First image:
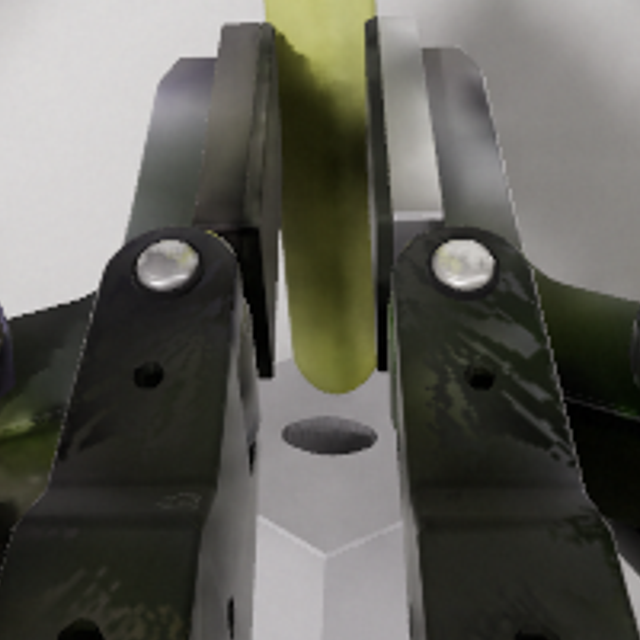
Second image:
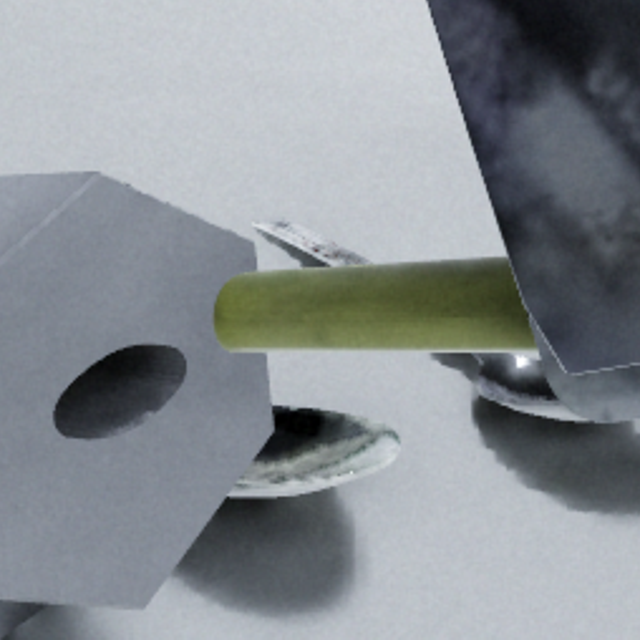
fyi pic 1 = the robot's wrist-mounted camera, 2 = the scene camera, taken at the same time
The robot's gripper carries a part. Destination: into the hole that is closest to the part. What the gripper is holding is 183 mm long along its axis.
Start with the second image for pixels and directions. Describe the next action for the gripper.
Tilt the part's back end 5° toward the bottom of the picture and 3° to the near side, pivoting on its leading end. Shift the part 8.4 mm toward the bottom of the picture and 4.2 mm to the far side. Then push it straight in.
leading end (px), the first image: [337, 377]
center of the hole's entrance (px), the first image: [329, 435]
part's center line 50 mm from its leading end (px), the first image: [322, 77]
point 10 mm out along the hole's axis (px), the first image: [331, 386]
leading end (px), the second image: [243, 310]
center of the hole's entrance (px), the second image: [124, 390]
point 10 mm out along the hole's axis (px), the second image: [187, 400]
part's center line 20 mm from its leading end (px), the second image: [424, 304]
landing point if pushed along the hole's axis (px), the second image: [108, 300]
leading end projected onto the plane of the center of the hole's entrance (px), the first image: [332, 482]

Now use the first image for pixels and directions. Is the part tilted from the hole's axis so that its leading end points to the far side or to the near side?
far side

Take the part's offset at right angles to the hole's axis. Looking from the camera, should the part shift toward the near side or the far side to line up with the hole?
Far side

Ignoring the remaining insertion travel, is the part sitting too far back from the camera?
No.
